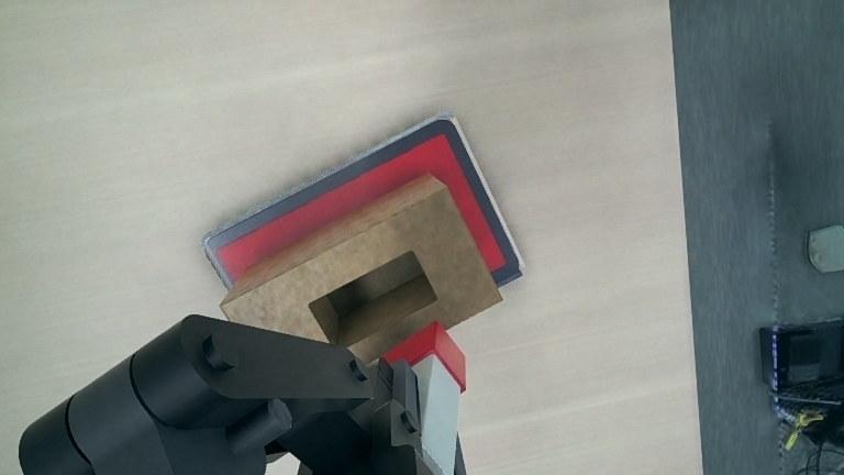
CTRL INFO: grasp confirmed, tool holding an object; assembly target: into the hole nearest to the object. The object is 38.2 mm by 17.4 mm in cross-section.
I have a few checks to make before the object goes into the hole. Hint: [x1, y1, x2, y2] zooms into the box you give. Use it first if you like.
[210, 165, 520, 475]
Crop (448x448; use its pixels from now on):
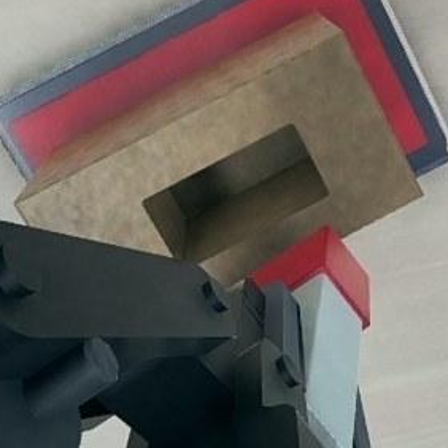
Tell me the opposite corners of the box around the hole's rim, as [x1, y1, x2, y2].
[140, 121, 331, 272]
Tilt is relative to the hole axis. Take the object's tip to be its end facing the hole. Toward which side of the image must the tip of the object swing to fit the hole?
Left
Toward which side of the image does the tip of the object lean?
Right
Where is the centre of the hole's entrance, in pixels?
(236, 198)
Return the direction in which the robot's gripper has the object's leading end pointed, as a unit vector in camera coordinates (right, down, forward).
[0.07, -0.25, 0.97]
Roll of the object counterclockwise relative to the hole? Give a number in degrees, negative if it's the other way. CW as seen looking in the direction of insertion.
+9.7
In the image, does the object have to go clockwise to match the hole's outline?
Yes.
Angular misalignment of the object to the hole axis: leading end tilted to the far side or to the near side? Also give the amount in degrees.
Near side, 1.1°
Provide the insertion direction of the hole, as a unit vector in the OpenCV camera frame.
[-0.12, -0.21, 0.97]
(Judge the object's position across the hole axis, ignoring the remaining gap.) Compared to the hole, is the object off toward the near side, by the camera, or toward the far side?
Toward the far side, 22 mm.
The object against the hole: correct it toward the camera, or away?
toward the camera
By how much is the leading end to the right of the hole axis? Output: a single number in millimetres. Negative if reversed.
+8
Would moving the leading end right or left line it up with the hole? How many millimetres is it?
Left, 8 mm
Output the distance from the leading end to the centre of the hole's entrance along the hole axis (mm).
12 mm
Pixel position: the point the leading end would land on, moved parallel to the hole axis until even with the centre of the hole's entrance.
(281, 272)
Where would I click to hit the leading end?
(285, 292)
